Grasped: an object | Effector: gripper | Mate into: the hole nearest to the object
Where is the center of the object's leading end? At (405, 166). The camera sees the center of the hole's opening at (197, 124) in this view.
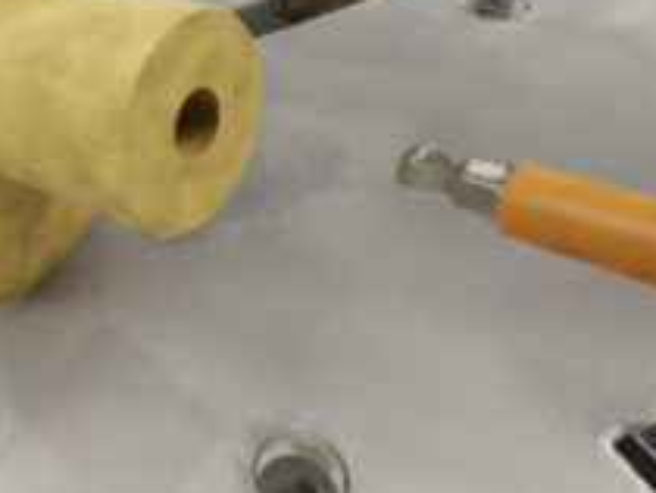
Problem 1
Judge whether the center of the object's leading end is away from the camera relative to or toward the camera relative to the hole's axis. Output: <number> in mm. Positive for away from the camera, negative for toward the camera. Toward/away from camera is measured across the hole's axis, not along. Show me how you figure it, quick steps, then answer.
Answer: Leading end at (405, 166), hole at (197, 124)
Gap along the axis ≈ 21.5 mm
Pushed straight in, it lands at (240, 122)
Its miss has a component of 40.5 px away from the camera
Scale that way ≈ 4.48 px/mm
Offset = 40.5 / 4.48 = 9.0 mm
Answer: 9.0
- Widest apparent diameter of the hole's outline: 74 px
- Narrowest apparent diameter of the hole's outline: 42 px
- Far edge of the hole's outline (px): (217, 129)
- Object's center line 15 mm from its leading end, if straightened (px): (552, 205)
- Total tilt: 5°
